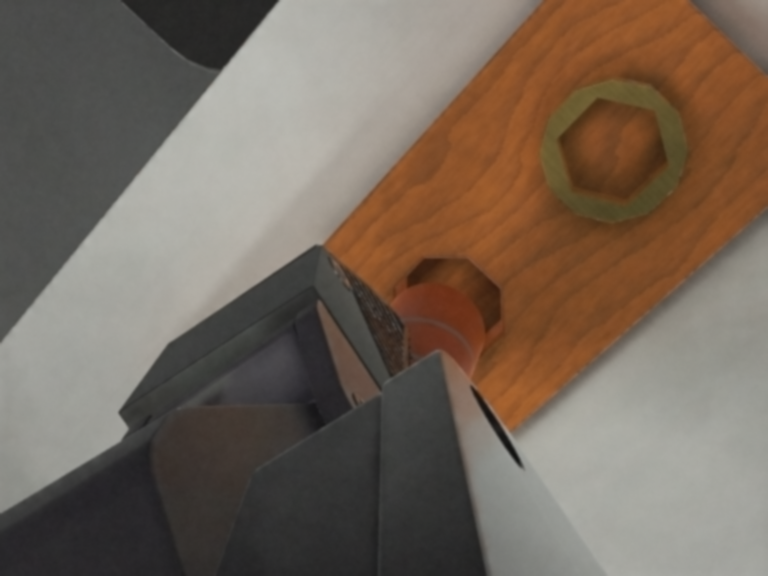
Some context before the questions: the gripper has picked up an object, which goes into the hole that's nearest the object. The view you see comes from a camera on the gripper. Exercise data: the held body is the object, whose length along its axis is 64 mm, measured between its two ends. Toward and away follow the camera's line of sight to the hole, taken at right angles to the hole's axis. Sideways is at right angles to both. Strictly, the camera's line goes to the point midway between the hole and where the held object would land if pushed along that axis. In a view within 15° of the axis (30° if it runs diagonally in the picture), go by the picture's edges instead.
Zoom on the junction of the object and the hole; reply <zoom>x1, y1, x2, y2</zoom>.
<zoom>340, 210, 560, 430</zoom>
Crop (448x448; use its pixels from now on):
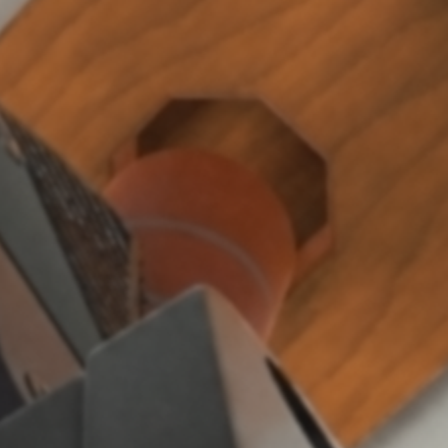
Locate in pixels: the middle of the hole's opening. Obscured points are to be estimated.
(218, 203)
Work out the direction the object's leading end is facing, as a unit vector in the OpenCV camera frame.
[0.26, -0.36, 0.90]
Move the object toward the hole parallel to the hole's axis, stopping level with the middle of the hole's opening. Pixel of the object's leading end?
(202, 226)
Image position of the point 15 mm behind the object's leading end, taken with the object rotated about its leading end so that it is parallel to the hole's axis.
(170, 287)
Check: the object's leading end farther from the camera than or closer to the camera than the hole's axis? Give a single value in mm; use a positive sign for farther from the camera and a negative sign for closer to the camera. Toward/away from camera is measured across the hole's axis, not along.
+3.4
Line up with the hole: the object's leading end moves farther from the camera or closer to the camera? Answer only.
Closer
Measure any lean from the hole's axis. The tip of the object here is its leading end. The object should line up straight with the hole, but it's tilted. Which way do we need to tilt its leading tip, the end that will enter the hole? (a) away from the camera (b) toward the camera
a
